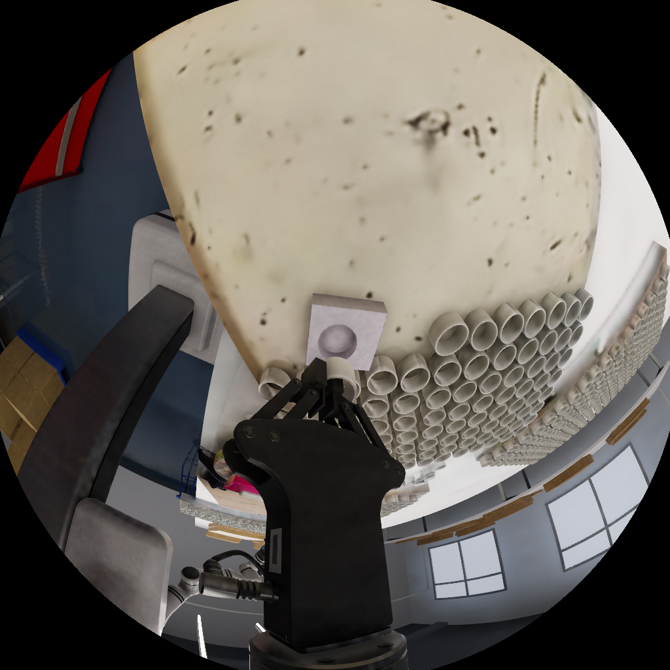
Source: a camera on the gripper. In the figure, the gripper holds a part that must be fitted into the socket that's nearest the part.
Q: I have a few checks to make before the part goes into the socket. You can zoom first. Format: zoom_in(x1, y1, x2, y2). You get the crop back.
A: zoom_in(290, 300, 390, 400)
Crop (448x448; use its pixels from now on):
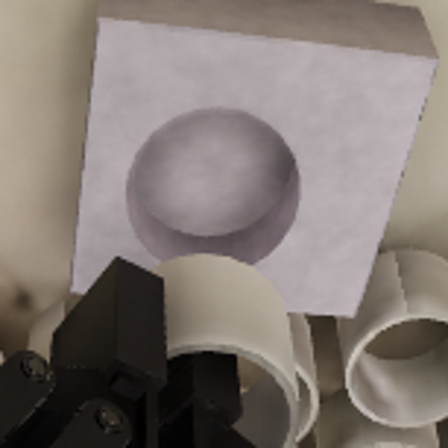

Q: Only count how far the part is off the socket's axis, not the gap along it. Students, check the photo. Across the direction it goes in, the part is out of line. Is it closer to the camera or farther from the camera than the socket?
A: Farther

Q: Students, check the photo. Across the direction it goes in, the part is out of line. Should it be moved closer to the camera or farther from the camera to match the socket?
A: Closer

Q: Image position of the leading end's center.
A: (199, 337)

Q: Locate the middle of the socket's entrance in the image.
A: (213, 197)

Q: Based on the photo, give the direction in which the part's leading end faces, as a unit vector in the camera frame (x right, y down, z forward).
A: [-0.03, -0.59, 0.81]

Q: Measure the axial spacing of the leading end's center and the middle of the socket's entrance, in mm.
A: 24 mm

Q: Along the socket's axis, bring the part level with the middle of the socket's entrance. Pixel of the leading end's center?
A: (195, 232)

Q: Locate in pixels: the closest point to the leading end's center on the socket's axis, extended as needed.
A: (218, 301)
